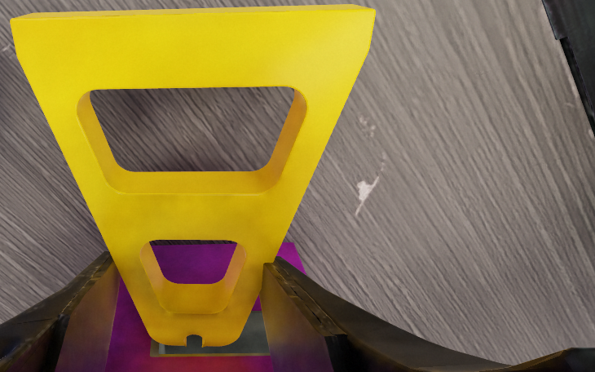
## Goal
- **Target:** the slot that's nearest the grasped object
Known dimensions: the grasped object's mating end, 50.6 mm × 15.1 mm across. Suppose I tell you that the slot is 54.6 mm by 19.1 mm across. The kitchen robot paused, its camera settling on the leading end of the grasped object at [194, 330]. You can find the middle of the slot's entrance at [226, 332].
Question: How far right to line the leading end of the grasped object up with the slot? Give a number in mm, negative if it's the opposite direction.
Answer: 13.0
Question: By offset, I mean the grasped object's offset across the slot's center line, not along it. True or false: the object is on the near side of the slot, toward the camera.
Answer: True
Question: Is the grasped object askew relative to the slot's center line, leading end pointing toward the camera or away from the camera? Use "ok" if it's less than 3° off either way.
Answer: ok
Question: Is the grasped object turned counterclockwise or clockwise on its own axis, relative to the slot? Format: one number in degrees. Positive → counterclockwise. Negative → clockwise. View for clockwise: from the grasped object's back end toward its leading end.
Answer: -1.3
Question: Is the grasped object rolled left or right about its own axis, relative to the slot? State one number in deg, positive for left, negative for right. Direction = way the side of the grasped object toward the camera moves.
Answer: 1.3
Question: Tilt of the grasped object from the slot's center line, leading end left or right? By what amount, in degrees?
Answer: left, 1.0°
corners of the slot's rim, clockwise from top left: [161, 314], [287, 312], [299, 352], [158, 354]
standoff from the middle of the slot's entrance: 1.8 mm
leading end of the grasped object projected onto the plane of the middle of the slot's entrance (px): [194, 333]
